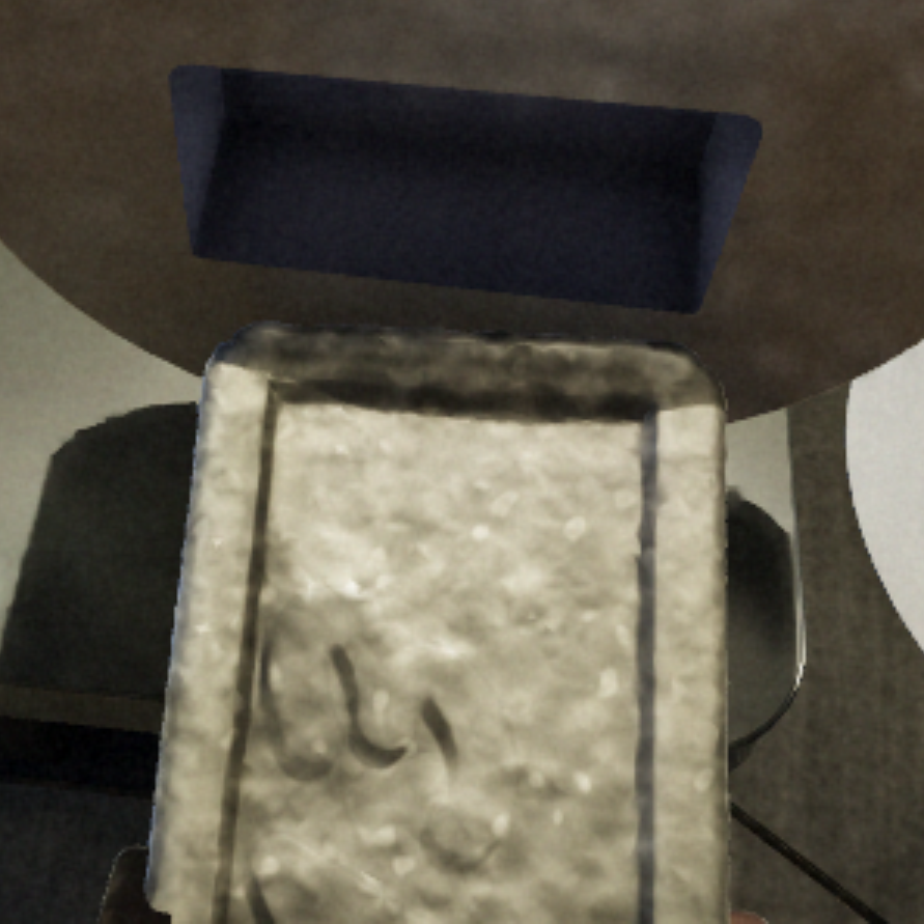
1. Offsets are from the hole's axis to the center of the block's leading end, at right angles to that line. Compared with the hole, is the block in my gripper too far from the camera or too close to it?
It's too far from the camera.
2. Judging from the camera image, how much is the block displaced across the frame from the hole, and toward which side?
3 mm toward the right
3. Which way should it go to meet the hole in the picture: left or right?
Left
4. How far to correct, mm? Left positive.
3 mm
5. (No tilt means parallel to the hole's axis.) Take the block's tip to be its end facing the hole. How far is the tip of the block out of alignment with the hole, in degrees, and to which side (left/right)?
4 degrees, left
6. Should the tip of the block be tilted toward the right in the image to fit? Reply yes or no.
yes
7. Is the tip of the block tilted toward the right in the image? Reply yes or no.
no
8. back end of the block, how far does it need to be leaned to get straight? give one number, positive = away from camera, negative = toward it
-16°
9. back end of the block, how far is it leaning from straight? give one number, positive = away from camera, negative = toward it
+16°
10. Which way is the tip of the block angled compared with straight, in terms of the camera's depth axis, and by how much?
Toward the camera, 16°
